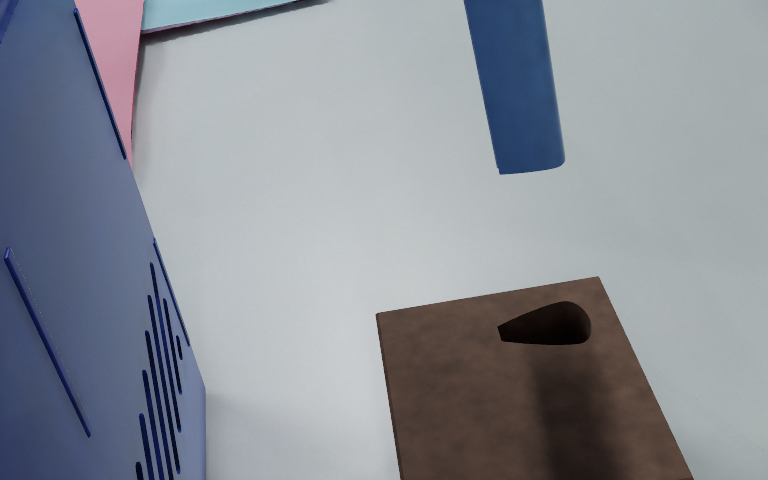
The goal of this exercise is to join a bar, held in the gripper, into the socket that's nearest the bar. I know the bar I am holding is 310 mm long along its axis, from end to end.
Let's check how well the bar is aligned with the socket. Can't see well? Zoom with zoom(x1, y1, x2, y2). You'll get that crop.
zoom(298, 0, 768, 470)
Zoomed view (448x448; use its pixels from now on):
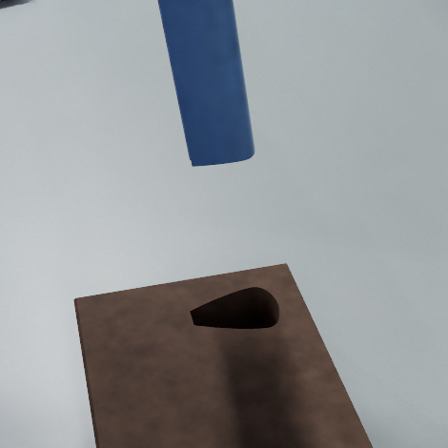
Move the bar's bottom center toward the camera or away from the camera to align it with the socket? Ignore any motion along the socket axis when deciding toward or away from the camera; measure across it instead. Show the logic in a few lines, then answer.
Bottom at (222, 154), socket at (235, 311)
Gap along the axis ≈ 29.8 mm
Pushed straight in, it lands at (226, 271)
Its miss has a component of 40.1 px away from the camera
Scale that way ≈ 3.13 px/mm
Offset = 40.1 / 3.13 = 12.8 mm
Final answer: Toward
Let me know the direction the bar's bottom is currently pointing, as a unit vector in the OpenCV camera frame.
[0.23, 0.78, 0.59]
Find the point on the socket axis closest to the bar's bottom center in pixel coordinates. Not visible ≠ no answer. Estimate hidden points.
(231, 191)
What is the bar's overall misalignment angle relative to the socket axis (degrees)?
6°
